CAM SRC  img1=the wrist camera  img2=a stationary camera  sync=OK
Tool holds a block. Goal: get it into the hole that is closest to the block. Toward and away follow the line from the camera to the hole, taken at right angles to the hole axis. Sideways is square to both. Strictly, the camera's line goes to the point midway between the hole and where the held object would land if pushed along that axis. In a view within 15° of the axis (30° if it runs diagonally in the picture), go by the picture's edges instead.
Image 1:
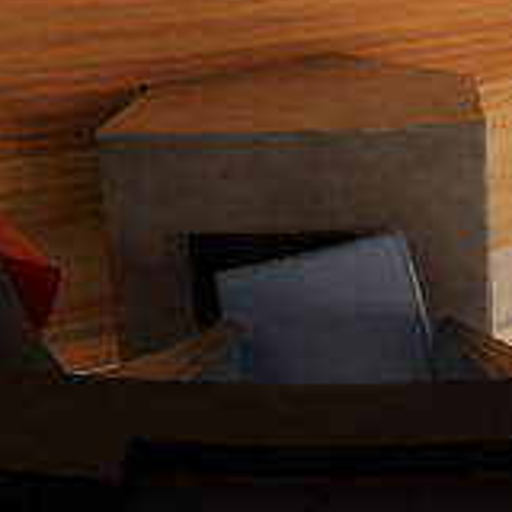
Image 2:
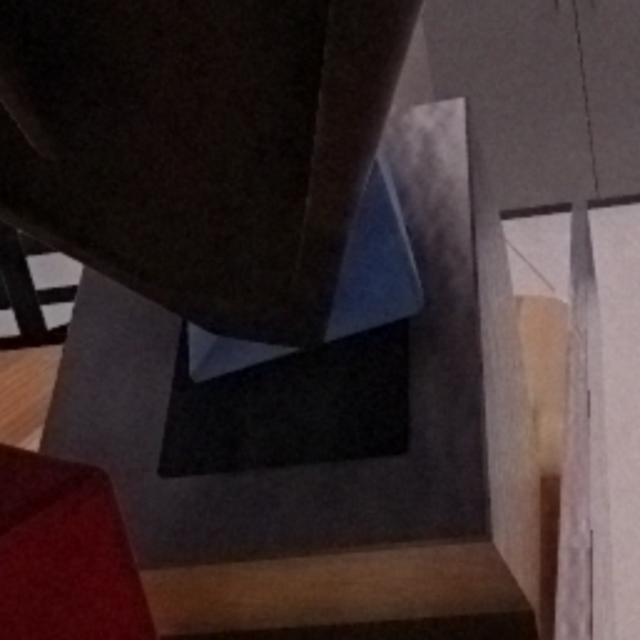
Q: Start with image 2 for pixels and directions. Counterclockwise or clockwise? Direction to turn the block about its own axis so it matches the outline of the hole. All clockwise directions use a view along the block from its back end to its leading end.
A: Clockwise
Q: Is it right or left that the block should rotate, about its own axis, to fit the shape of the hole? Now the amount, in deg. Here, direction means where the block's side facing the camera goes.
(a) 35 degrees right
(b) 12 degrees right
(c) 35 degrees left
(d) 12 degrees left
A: d
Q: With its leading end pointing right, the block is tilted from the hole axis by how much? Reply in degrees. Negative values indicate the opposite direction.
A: -2
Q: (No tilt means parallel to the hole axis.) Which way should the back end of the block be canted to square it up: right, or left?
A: It should be canted left.
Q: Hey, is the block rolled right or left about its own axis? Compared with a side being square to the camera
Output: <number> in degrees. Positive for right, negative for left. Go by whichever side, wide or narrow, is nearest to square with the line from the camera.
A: -16
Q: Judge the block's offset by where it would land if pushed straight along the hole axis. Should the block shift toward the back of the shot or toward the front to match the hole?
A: Toward the front
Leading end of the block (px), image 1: [332, 328]
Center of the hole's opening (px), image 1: [263, 316]
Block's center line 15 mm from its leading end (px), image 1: [329, 372]
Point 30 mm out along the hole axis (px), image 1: [230, 403]
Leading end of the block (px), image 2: [295, 252]
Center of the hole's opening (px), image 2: [289, 344]
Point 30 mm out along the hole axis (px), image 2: [174, 196]
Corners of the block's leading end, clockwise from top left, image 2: [184, 200], [382, 138], [428, 313], [193, 386]
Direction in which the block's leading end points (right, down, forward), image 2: [0.19, 0.58, 0.79]
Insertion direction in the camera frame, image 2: [0.20, 0.54, 0.82]
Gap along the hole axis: 3 mm
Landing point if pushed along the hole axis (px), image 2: [304, 264]
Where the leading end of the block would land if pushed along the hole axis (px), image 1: [333, 320]
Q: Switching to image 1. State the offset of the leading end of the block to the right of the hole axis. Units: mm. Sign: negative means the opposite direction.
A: 11
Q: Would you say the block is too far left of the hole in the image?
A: No
